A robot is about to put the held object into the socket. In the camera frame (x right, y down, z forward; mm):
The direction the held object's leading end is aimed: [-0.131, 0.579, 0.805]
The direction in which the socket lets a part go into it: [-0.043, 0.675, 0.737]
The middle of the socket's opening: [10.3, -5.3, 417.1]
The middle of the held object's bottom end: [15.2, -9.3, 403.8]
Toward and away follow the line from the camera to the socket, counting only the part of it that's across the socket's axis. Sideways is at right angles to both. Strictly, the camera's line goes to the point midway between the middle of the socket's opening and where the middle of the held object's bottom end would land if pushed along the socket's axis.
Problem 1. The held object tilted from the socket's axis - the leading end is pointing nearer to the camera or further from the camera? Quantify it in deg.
further, 6°

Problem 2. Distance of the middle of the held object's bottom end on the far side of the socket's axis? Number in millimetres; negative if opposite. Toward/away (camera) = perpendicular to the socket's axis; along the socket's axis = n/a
-5.6

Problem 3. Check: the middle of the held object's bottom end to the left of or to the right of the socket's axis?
right

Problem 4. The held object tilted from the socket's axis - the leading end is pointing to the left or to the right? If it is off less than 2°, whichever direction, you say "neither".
left
